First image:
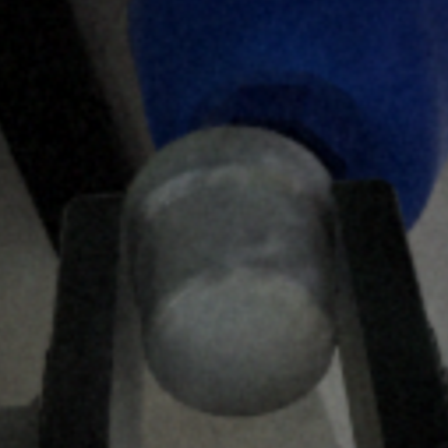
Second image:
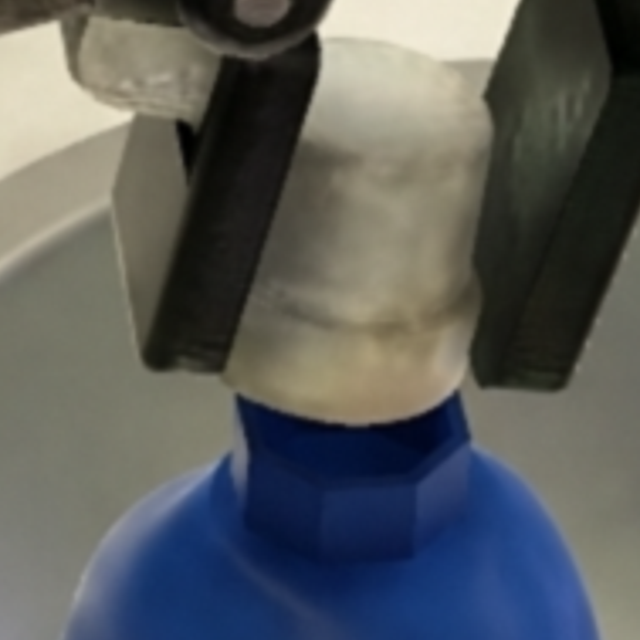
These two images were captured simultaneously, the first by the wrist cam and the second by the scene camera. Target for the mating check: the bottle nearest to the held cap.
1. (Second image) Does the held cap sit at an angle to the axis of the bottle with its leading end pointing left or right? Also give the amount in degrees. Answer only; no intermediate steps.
11° left

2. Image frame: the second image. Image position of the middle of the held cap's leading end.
(316, 335)

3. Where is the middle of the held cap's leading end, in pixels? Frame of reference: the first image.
(231, 219)

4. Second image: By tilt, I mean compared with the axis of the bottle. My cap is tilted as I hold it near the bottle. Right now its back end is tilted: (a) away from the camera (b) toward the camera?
a

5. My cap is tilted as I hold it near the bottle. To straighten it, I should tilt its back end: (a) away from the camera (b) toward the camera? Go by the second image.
b

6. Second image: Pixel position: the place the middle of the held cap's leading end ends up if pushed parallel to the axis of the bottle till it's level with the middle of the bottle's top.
(313, 413)

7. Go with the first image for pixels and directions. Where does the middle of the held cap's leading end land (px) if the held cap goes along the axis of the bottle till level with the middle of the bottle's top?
(241, 180)

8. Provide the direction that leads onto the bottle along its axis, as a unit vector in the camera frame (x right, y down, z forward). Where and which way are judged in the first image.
[0.15, -0.49, 0.86]

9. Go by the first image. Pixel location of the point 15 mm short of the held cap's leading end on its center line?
(238, 298)

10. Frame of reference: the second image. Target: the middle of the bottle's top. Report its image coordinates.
(351, 414)

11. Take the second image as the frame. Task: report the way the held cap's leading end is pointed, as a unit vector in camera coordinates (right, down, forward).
[-0.23, 0.81, 0.53]

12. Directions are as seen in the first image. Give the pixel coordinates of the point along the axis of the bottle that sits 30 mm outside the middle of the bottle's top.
(229, 349)

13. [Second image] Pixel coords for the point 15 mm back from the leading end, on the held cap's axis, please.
(357, 187)

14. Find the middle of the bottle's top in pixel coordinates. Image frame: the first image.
(267, 185)

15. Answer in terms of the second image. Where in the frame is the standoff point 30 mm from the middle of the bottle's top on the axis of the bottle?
(364, 122)

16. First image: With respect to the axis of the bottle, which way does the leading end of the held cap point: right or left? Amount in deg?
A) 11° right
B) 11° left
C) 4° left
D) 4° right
B
